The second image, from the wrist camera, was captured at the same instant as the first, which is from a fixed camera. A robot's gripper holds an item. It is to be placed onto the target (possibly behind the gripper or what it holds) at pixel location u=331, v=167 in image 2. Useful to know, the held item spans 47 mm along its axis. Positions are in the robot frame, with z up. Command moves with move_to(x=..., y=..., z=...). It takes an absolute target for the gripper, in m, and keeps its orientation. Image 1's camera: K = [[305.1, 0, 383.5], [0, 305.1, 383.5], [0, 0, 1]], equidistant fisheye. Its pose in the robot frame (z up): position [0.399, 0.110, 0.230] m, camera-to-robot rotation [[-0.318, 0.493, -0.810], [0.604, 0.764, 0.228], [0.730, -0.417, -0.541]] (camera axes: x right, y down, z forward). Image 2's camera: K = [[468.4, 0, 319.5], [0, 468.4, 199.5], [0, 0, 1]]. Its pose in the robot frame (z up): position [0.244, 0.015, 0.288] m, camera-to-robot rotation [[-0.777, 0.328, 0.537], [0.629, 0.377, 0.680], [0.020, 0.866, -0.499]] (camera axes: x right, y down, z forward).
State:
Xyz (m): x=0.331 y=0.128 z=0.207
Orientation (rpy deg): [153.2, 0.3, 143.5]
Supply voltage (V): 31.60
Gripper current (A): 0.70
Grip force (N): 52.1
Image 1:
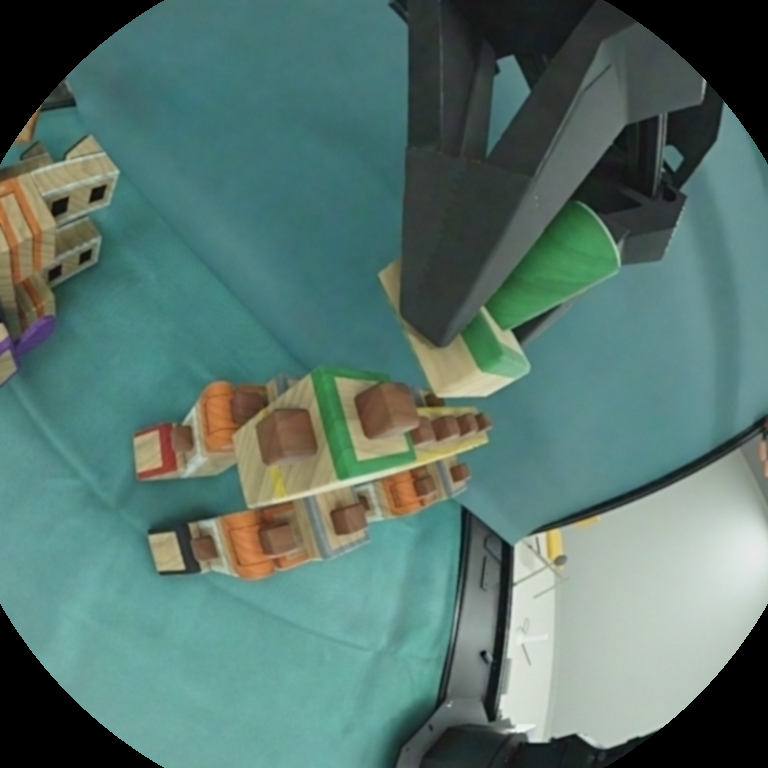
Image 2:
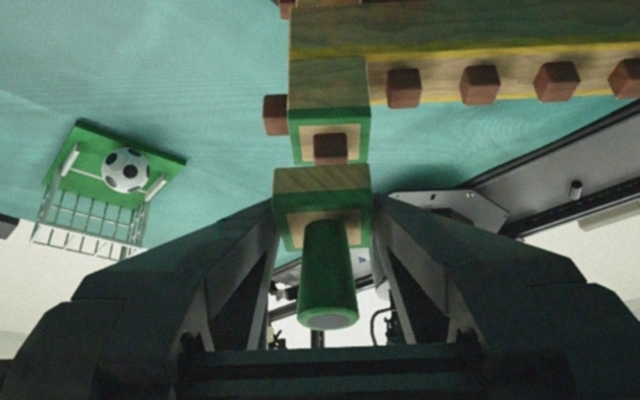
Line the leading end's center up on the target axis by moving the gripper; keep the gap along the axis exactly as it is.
move_to(x=0.334, y=0.137, z=0.207)
